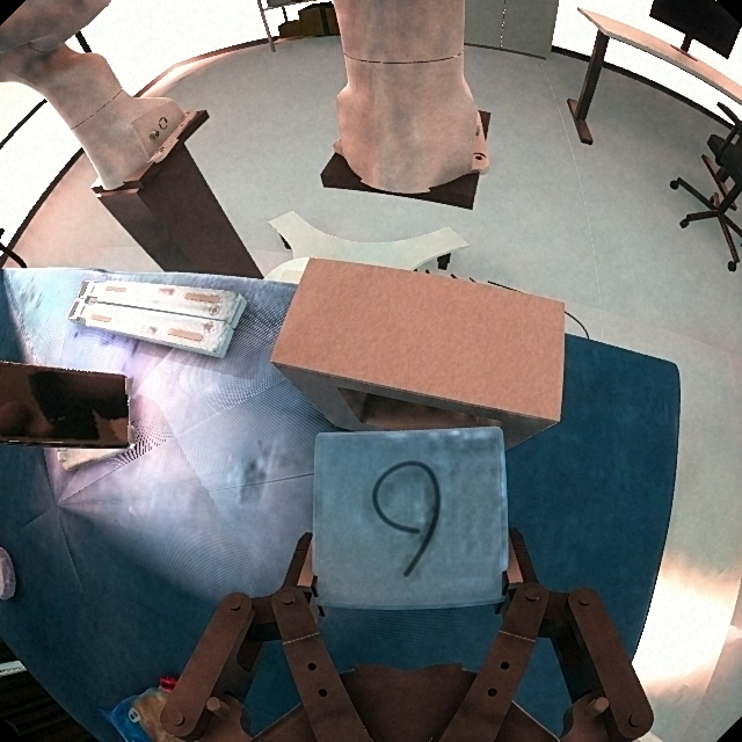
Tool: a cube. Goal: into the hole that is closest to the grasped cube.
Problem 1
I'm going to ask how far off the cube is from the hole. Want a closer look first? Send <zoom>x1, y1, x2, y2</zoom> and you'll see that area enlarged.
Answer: <zoom>250, 250, 670, 670</zoom>
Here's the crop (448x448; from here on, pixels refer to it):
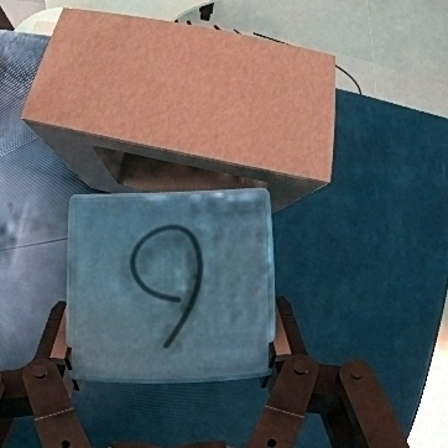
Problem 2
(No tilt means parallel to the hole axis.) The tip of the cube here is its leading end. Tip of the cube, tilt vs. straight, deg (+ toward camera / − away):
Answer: 3°
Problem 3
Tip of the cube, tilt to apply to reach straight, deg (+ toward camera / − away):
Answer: -3°
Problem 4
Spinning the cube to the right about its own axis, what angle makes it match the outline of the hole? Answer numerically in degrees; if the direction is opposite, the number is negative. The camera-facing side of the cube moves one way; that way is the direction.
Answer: 0
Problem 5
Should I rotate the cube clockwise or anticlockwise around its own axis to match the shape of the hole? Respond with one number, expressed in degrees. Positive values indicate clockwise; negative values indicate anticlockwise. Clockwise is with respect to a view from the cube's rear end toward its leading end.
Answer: 0
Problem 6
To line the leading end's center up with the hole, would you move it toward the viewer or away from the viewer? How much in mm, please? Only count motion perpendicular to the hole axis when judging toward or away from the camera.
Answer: Unclear from this view: probably between 15.0 mm away and 27.0 mm away. I'd look again from closer, or from another side.
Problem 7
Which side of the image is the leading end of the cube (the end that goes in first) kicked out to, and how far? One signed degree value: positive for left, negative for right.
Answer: 15°
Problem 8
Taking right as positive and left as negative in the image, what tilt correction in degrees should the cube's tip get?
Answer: 15°
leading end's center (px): (170, 201)
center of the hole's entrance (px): (179, 184)
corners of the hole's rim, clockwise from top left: (91, 144), (273, 183), (239, 209), (116, 183)
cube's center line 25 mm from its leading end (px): (171, 259)
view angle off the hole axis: 78°
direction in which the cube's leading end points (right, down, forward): [-0.01, -0.96, 0.29]
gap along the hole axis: 11.9 mm
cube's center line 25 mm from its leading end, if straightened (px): (156, 258)
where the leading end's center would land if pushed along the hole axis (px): (176, 174)
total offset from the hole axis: 17.9 mm
